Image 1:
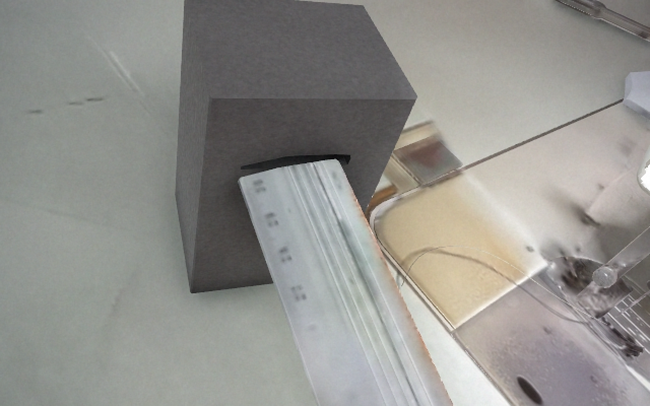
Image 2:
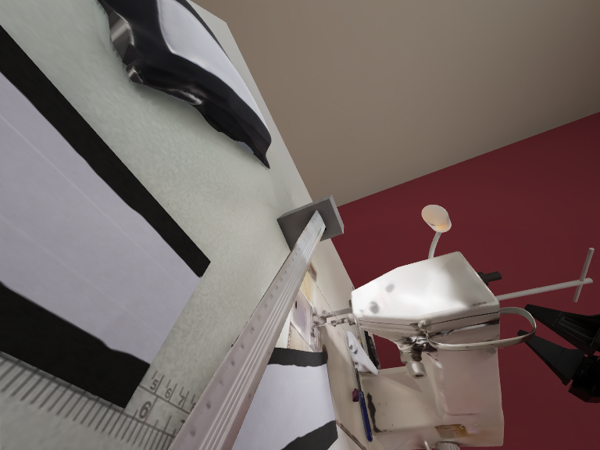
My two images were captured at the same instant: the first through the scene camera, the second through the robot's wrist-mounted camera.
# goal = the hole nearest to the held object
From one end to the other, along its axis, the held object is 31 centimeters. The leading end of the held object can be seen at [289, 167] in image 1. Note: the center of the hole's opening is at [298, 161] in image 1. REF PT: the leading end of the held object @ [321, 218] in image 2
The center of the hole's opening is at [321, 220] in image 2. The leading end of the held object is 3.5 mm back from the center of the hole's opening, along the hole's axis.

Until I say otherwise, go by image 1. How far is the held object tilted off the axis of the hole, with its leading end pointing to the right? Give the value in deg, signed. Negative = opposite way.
-3.1
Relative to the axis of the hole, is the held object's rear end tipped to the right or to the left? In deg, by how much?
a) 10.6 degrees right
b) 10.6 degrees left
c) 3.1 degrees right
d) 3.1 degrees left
c
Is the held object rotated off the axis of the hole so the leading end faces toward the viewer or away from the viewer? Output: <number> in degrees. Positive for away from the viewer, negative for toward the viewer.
-9.9
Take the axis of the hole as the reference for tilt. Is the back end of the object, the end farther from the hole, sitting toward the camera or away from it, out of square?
Away from it
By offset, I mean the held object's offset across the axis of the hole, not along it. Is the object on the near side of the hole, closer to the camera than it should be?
Yes
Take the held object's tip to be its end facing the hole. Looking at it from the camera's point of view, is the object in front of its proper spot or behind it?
front
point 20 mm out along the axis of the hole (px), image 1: [317, 217]
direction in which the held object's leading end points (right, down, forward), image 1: [-0.36, -0.82, 0.44]
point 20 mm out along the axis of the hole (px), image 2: [319, 224]
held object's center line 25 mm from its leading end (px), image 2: [317, 225]
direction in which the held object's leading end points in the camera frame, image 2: [0.28, -0.41, 0.87]
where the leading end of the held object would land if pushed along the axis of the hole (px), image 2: [321, 218]
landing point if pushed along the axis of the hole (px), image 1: [286, 158]
